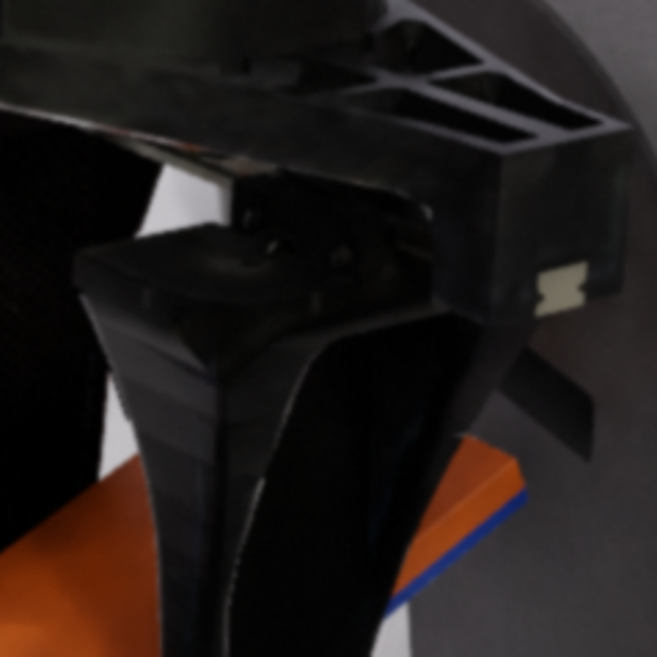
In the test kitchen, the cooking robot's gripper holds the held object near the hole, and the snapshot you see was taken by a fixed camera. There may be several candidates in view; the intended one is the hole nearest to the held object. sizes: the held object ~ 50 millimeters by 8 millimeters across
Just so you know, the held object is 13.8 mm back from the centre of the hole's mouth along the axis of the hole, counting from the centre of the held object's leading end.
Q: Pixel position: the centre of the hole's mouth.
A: [483, 345]
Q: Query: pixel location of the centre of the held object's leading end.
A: [402, 418]
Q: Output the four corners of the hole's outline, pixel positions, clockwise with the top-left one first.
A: [383, 234], [595, 398], [591, 466], [382, 297]
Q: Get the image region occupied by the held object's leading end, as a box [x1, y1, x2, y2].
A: [281, 341, 533, 501]
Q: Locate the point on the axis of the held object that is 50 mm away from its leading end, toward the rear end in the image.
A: [120, 639]
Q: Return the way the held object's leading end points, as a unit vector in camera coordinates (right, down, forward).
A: [0.68, -0.52, 0.52]
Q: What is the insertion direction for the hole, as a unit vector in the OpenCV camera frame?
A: [0.81, -0.23, 0.55]
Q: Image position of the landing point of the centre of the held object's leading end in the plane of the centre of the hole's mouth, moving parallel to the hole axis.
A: [486, 391]
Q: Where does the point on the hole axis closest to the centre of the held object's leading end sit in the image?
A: [398, 372]
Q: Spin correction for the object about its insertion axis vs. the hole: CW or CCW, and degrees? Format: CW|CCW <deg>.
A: CW 5
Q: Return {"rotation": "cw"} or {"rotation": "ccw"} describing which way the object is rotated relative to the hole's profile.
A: {"rotation": "ccw"}
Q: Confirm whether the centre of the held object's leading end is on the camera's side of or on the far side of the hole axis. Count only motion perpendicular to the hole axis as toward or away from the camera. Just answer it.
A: far side
